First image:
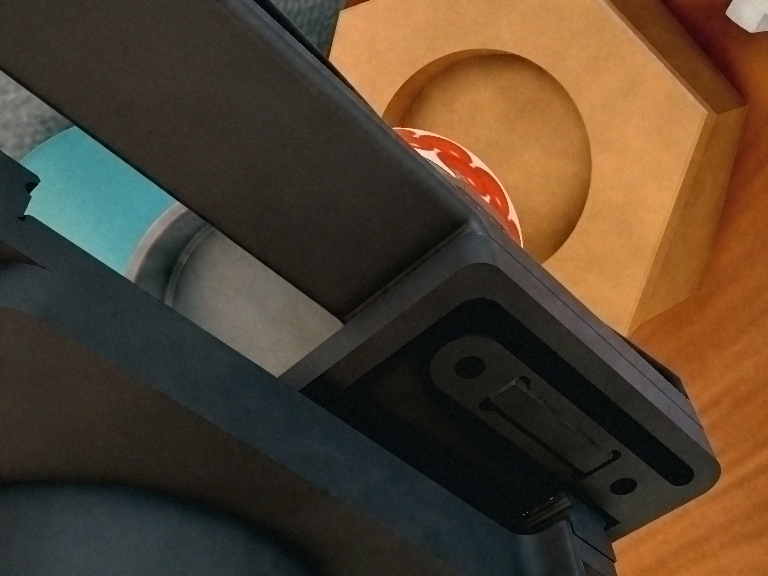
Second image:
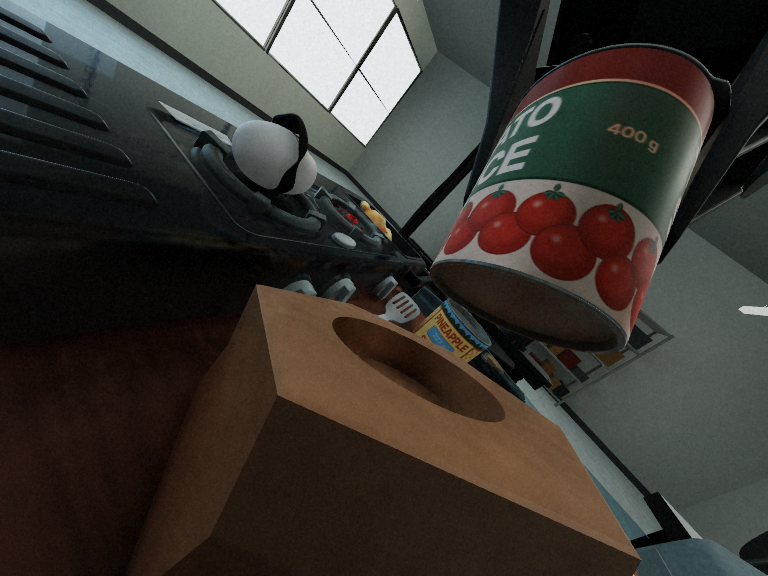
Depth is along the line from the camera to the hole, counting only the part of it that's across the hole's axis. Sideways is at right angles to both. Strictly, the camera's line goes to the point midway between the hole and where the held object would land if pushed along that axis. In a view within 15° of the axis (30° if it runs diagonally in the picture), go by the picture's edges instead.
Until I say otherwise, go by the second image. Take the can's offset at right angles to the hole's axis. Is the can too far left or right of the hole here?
right
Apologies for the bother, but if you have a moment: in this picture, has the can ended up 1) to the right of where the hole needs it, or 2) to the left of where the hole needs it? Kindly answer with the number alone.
1
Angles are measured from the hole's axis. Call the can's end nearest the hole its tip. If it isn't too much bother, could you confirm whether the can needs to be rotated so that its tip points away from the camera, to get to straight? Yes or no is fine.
Yes
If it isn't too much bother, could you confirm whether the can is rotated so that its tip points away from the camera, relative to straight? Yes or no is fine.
No
